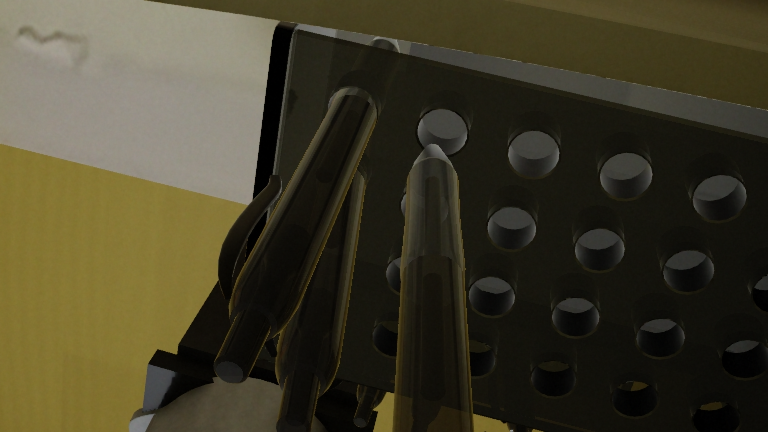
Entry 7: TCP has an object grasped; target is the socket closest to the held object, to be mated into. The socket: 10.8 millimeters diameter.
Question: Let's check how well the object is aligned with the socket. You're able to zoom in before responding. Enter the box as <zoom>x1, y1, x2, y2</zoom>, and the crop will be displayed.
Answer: <zoom>360, 80, 500, 220</zoom>
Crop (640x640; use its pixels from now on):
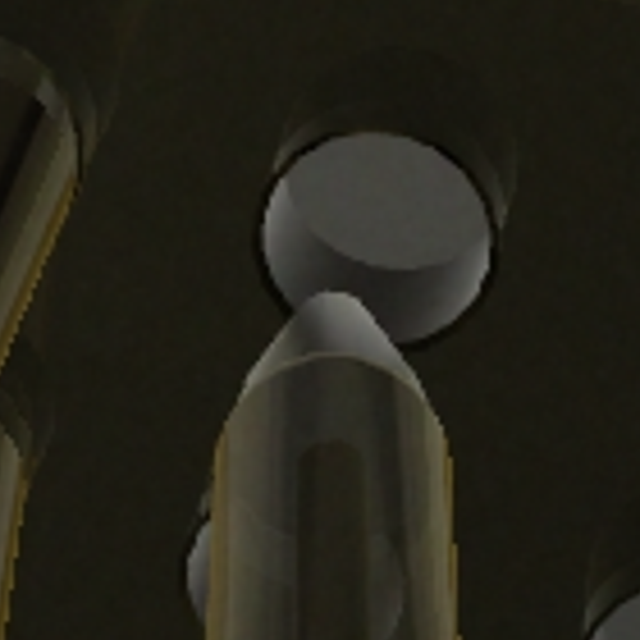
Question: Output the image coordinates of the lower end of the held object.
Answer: (331, 319)
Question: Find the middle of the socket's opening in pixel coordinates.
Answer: (376, 242)
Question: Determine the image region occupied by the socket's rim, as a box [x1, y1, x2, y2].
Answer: [264, 135, 488, 346]
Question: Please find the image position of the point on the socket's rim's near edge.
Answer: (404, 138)
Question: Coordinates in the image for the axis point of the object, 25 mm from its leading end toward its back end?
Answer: (332, 551)
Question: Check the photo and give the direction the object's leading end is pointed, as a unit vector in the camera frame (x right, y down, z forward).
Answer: [0.05, -0.46, 0.89]
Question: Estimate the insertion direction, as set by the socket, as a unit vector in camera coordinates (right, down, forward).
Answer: [0.16, -0.45, 0.88]
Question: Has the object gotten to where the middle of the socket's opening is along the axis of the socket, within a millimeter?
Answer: Yes
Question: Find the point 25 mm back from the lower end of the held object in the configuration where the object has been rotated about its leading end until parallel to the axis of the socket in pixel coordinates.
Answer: (268, 544)
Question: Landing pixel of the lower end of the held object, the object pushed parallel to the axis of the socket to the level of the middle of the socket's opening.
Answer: (333, 313)
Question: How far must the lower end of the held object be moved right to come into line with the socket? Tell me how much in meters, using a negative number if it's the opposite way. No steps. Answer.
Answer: 0.0011
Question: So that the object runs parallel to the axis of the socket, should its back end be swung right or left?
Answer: Left
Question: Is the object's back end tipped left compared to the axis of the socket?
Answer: No
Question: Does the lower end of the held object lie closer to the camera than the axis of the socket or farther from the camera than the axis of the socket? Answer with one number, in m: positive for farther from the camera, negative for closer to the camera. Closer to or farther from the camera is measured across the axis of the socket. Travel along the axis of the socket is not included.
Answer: 0.0041
